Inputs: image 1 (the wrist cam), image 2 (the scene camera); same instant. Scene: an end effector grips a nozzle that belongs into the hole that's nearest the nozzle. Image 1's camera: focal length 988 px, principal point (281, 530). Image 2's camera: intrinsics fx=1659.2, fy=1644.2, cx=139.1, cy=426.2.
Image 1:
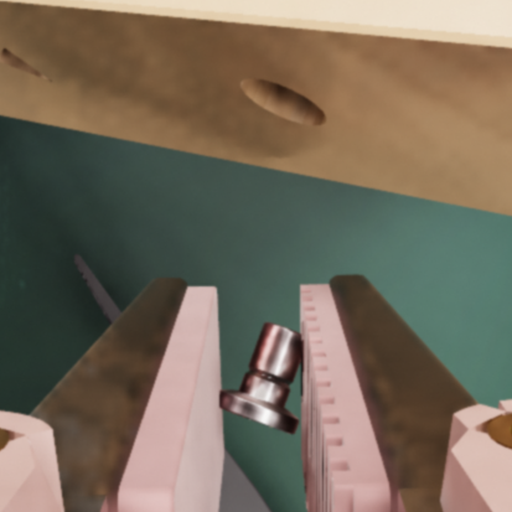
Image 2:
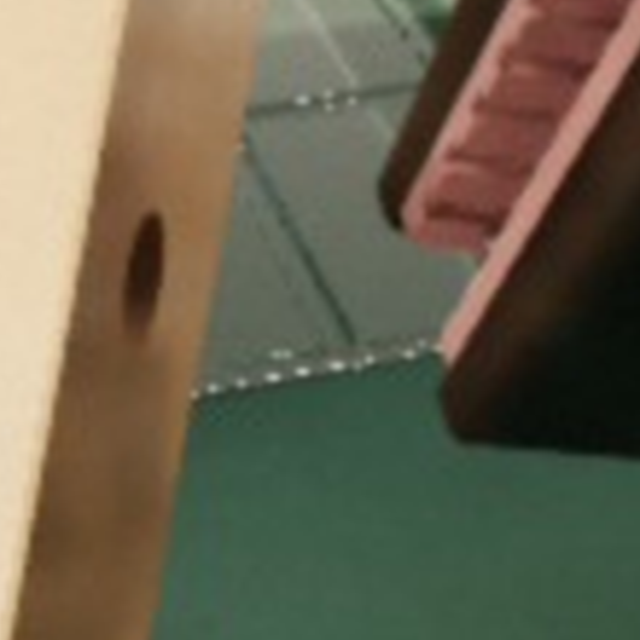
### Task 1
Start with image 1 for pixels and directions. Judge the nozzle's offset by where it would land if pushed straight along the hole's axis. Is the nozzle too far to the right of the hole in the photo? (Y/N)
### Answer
Y
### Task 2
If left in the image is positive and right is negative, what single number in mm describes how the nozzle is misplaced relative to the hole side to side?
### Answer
-8.8 mm
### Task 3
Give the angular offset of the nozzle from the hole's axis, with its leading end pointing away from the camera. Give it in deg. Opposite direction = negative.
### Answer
-2
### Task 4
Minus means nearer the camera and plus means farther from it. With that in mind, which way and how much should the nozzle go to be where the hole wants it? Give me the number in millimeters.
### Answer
-2.5 mm
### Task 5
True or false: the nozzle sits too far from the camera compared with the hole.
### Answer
True
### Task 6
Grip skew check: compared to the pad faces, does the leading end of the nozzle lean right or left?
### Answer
right
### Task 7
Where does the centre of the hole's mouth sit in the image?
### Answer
(283, 102)
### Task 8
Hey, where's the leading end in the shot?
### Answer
(287, 329)
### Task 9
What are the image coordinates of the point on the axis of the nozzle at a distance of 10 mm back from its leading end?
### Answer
(254, 418)
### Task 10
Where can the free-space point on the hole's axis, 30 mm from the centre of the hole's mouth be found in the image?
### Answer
(178, 379)
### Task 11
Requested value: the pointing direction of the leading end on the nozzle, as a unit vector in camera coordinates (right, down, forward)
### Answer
[0.35, -0.93, -0.11]
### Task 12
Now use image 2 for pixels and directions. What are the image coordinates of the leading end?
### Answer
(479, 266)
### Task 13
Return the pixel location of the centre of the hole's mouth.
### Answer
(144, 279)
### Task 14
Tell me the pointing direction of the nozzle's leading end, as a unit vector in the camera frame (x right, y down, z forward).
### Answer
[-0.96, -0.17, 0.21]
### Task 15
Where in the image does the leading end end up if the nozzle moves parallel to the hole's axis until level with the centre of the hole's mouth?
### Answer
(182, 223)
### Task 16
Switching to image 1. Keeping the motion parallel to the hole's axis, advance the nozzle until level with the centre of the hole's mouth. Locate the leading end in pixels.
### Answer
(359, 143)
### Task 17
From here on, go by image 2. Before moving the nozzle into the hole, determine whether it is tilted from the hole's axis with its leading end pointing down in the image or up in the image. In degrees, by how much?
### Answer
0°
